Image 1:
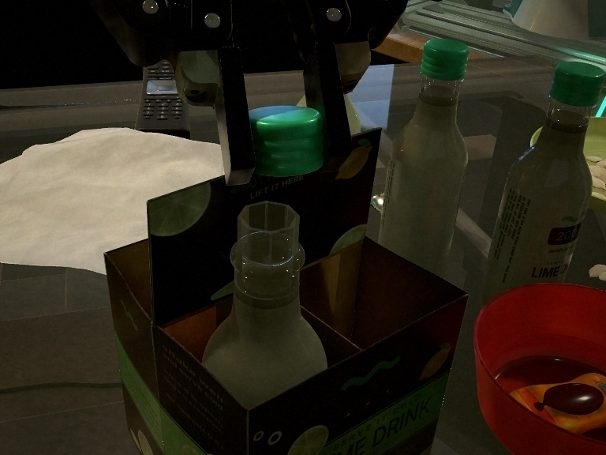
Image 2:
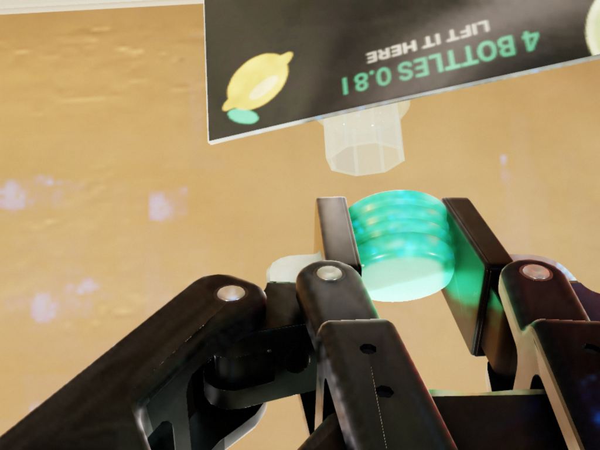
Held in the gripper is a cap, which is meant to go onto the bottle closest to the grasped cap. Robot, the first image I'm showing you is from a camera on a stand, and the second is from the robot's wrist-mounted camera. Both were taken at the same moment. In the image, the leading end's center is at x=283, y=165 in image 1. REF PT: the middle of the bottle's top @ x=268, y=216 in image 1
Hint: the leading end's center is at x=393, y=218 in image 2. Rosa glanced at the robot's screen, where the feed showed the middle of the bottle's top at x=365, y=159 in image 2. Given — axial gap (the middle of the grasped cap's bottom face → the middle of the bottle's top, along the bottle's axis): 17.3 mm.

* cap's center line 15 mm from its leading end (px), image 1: x=282, y=119
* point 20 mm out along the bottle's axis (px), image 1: x=270, y=162
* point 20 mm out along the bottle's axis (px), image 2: x=372, y=233
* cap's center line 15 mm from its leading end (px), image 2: x=400, y=273
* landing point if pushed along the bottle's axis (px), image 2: x=387, y=153
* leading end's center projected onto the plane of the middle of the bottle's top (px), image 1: x=281, y=211
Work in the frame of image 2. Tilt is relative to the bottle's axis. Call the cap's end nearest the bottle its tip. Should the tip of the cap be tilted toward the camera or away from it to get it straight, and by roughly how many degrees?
Toward the camera, 11°
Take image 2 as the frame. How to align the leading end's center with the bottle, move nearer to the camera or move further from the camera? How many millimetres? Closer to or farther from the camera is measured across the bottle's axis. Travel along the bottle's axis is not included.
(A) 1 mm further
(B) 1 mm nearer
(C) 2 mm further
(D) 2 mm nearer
C
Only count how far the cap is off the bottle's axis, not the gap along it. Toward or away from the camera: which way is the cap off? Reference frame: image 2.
Toward the camera
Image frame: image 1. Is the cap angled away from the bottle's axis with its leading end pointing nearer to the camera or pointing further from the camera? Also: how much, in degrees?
nearer, 11°
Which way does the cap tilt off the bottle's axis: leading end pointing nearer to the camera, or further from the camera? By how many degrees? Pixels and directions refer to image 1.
nearer, 11°
